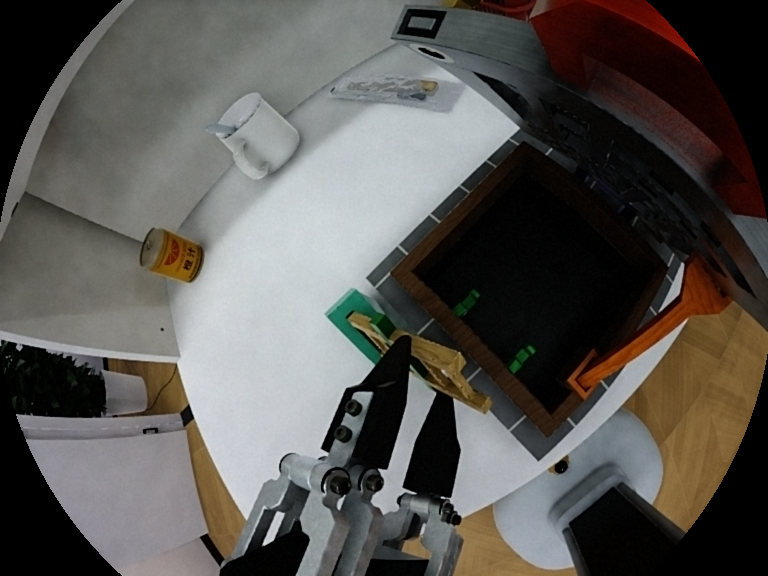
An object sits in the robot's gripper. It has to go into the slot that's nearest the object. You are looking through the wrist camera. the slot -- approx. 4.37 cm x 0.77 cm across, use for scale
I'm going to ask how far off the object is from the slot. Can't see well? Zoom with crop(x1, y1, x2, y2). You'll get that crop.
crop(310, 240, 520, 450)
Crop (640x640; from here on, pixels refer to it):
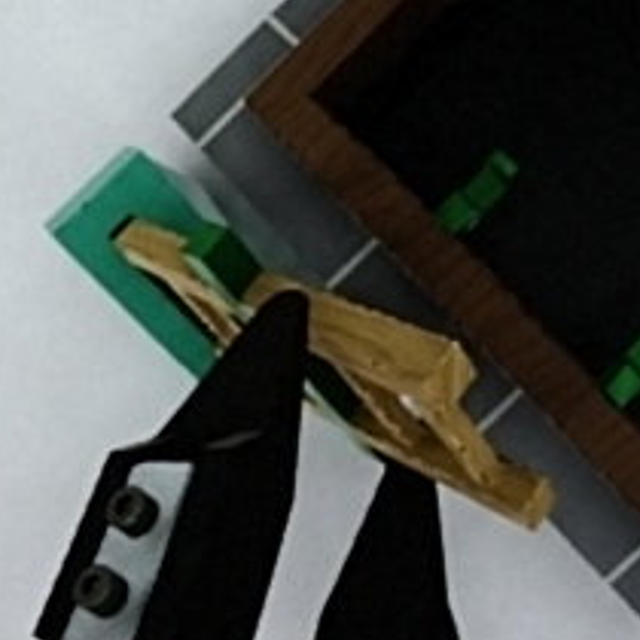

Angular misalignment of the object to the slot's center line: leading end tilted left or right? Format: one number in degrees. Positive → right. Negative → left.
-11

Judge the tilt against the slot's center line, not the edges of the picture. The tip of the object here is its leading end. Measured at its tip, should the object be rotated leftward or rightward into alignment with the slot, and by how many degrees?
Rightward, 11°

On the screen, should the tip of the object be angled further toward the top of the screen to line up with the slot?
No

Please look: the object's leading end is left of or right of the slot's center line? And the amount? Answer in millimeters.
left, 3.0 mm

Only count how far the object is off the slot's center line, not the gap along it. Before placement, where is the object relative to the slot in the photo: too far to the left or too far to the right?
It's too far to the left.

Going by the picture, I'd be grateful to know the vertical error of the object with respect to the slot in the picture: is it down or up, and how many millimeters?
Up, 1.4 mm

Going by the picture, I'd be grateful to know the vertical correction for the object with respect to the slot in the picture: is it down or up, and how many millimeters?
Down, 1.4 mm
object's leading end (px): (183, 295)
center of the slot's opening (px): (182, 289)
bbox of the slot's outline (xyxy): [107, 211, 251, 359]
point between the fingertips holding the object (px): (366, 372)
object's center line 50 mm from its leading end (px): (323, 365)
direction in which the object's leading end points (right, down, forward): [-0.52, -0.09, 0.85]
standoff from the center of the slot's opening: 10.5 mm
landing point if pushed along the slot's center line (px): (169, 284)
